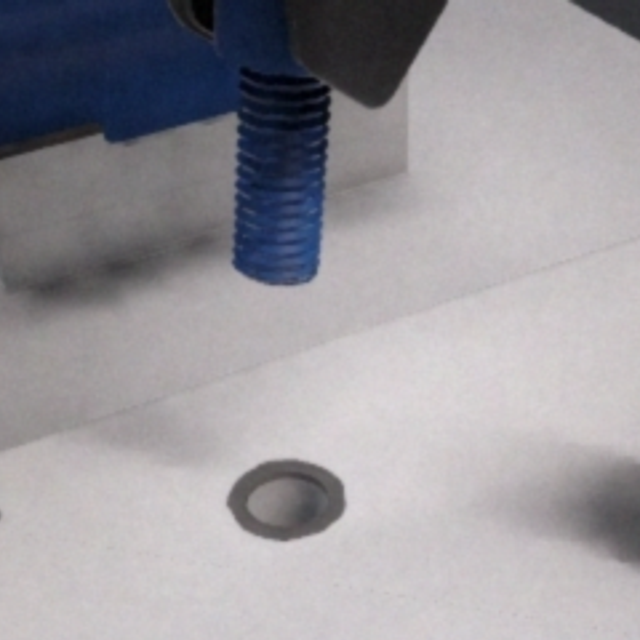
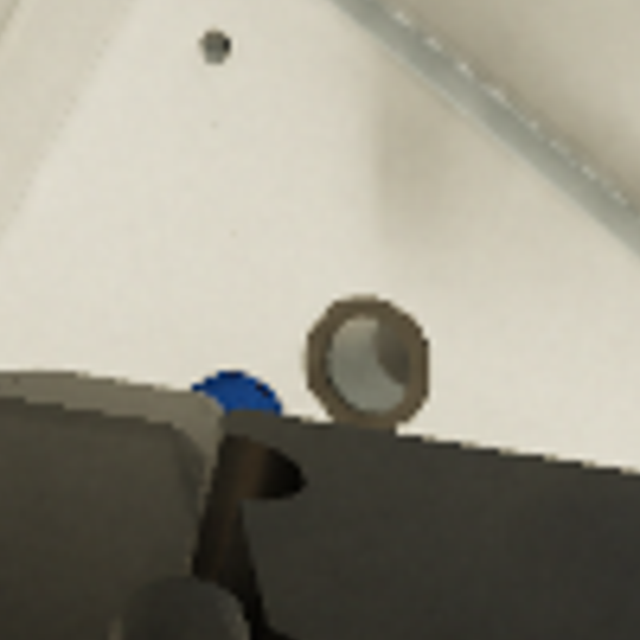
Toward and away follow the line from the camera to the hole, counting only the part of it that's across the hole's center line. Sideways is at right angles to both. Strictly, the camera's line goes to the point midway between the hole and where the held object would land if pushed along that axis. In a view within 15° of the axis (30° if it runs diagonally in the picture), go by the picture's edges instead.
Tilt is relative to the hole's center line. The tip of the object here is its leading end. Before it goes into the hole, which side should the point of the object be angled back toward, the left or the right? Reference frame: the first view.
It should be angled back toward the right.
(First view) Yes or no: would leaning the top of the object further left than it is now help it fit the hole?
yes
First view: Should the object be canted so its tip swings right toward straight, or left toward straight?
Right
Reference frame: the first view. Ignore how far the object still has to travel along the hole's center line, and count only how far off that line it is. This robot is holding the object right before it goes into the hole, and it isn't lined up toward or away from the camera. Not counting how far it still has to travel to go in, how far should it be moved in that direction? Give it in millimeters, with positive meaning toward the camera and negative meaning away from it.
+3.0 mm
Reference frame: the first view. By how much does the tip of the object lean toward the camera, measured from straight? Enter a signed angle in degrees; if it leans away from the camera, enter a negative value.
7°
